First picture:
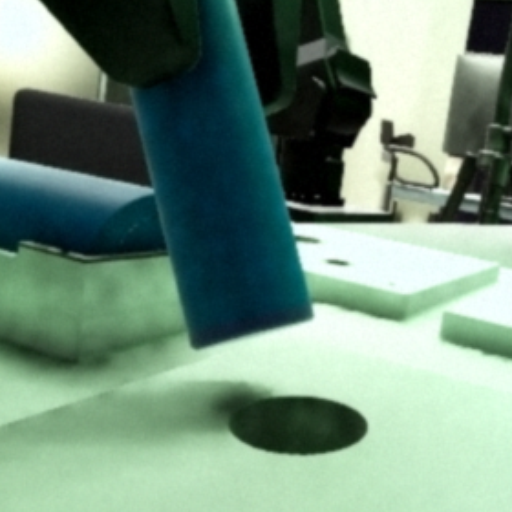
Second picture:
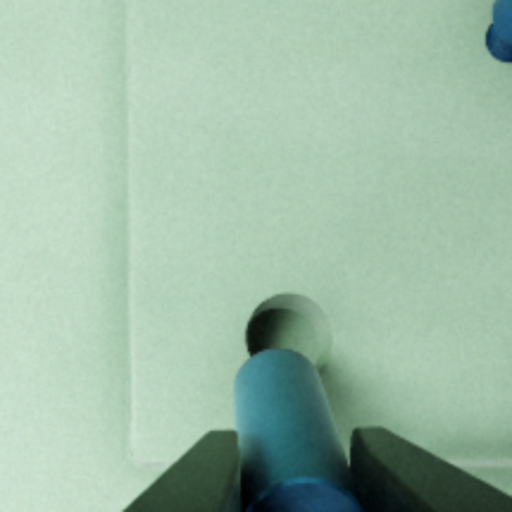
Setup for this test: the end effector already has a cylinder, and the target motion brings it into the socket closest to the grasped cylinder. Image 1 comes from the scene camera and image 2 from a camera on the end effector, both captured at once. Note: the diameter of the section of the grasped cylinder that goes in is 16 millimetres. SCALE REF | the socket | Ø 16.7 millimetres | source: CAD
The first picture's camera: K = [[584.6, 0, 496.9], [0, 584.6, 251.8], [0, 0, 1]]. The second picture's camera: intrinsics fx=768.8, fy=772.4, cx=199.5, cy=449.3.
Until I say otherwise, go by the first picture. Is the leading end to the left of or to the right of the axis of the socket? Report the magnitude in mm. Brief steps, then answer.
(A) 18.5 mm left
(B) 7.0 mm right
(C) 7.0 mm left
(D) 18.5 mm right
Leading end at [256, 335], socket at [300, 421]
Gap along the axis ≈ 8.1 mm
Pushed straight in, it lands at [248, 391]
Its miss has a component of 55.6 px to the left
Scale that way ≈ 7.95 px/mm
Offset = 55.6 / 7.95 = 7.0 mm
So: C

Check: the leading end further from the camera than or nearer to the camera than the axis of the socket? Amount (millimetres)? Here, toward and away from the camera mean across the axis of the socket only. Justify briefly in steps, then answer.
The first picture: leading end at [256, 335], socket at [300, 421]
The second picture: leading end at [276, 389], socket at [289, 336]
Let g be the gap along the axis, d the offset away from the first picture's camera, and s the offset to the right in the first picture
s ≈ -7.0 mm
In the first picture it looks 11.1 mm out along the axis: 0.91 g + 0.42 d + 0.02 s = 11.1
In the second picture it looks -8.5 mm out along the axis: 0.22 g - 0.95 d + 0.22 s = -8.5
Solving: g = 8.1 mm, d = 9.2 mm
So: 9.2 mm further

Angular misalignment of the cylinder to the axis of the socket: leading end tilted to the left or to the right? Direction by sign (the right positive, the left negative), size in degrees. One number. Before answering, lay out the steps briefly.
Leading end at [256, 335]
30 mm back along its center line: [206, 127]
If it were straight, that would be at [284, 115]
The difference has a component of 83.1 px to the left
At about 8.06 px/mm, that's 83.1 / 8.06 = 10.3 mm
Its top leans asin(10.3 / 30) = 20° that way, so its leading end points to the right
So: 20

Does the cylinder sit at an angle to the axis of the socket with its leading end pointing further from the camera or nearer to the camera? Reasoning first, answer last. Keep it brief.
If it were straight, the cylinder would be seen about 73° from end-on
It's seen about 92° from end-on
Its top leans 92 - 73 = 19° further from the camera, so its leading end points nearer to the camera
So: Nearer

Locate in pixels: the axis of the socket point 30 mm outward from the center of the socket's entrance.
[333, 189]

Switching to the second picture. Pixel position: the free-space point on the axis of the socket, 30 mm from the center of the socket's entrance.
[319, 304]

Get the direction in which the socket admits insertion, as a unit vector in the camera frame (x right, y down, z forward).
[-0.03, 0.02, 1.00]

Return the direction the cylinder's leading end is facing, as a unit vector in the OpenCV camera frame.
[0.02, -0.44, 0.90]

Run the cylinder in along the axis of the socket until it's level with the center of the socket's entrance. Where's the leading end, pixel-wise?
[271, 393]

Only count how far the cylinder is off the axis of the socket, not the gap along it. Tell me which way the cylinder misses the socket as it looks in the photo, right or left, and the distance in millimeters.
Left, 3.6 millimeters

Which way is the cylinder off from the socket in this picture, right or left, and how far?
Left, 3.6 mm
